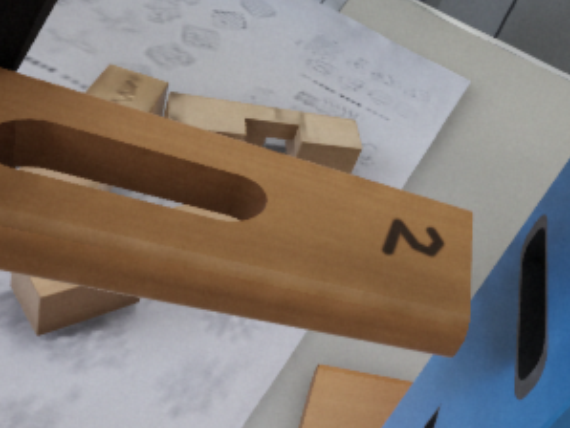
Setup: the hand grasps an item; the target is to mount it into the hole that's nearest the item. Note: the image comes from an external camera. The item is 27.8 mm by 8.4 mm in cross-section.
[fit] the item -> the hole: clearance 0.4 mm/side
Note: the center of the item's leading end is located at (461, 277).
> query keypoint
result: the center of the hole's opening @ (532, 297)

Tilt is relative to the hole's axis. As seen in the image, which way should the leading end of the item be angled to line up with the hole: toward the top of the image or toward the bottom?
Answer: bottom
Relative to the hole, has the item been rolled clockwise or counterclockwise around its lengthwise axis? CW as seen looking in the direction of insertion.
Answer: Counterclockwise
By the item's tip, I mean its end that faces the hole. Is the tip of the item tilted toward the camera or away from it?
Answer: away
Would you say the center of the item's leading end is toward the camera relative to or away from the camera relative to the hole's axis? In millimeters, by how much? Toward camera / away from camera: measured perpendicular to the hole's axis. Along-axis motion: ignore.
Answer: Away, 2.4 mm
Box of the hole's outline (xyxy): [517, 228, 545, 378]
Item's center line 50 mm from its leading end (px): (96, 185)
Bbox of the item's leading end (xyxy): [448, 210, 472, 356]
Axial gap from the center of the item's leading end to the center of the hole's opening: 12.0 mm
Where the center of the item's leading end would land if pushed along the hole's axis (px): (526, 298)
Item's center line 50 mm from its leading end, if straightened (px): (110, 168)
